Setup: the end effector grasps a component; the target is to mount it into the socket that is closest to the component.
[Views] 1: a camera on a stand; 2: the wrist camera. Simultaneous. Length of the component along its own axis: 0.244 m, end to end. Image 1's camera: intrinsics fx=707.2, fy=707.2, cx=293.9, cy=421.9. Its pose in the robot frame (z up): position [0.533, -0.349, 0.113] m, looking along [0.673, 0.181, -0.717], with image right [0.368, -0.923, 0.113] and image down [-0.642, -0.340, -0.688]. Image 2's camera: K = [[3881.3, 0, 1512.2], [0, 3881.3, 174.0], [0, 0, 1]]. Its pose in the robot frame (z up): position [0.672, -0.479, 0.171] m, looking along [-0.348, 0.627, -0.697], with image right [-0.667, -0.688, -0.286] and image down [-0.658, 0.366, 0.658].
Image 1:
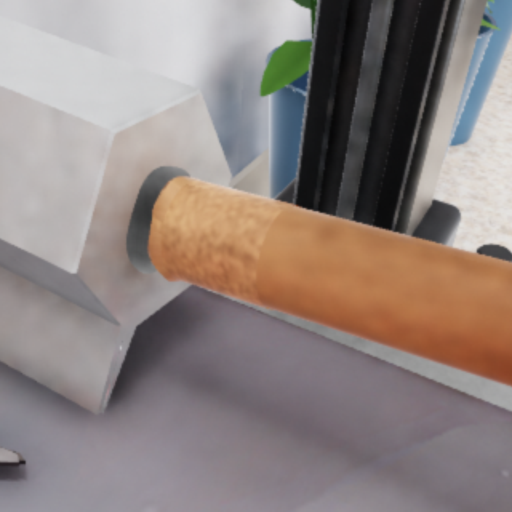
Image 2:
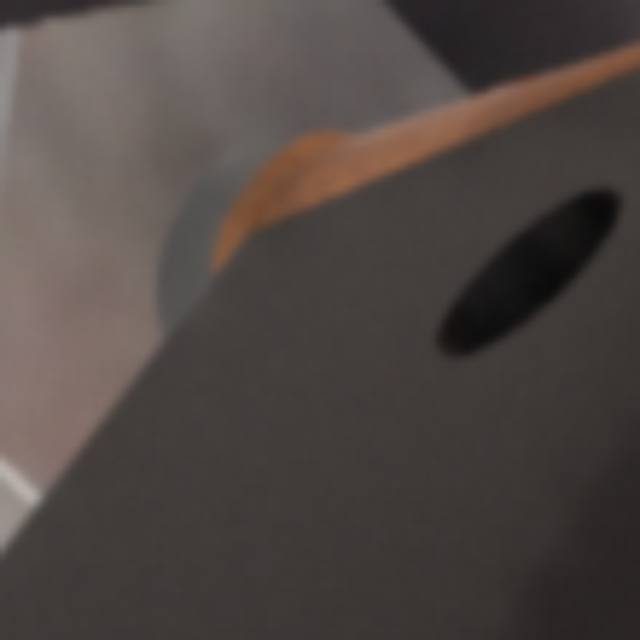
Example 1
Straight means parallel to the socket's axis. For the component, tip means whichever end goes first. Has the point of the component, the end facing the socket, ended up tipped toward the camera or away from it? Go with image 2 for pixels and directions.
Away from it
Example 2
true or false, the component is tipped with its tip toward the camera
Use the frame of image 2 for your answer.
false
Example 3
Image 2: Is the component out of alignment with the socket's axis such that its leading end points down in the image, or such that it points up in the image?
up
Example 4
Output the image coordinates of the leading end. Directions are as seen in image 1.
(176, 226)
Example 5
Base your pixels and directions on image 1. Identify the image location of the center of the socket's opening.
(162, 219)
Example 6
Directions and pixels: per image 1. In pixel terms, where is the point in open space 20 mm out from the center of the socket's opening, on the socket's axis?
(253, 258)
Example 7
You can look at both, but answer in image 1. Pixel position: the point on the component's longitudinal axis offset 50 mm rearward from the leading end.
(432, 301)
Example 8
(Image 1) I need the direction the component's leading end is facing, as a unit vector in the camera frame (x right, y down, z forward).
[-0.87, -0.34, 0.37]
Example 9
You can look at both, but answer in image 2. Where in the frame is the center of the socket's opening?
(309, 320)
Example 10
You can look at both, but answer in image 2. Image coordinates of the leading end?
(351, 309)
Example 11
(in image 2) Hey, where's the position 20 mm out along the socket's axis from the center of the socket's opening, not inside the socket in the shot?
(533, 232)
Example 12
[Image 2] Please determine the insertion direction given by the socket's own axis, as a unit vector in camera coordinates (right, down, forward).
[-0.78, 0.26, 0.57]
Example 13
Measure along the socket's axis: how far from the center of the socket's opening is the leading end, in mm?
3.4 mm
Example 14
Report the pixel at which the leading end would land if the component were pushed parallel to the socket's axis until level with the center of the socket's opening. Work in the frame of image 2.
(314, 324)
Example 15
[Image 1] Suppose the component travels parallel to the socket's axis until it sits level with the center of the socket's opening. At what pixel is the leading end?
(161, 220)
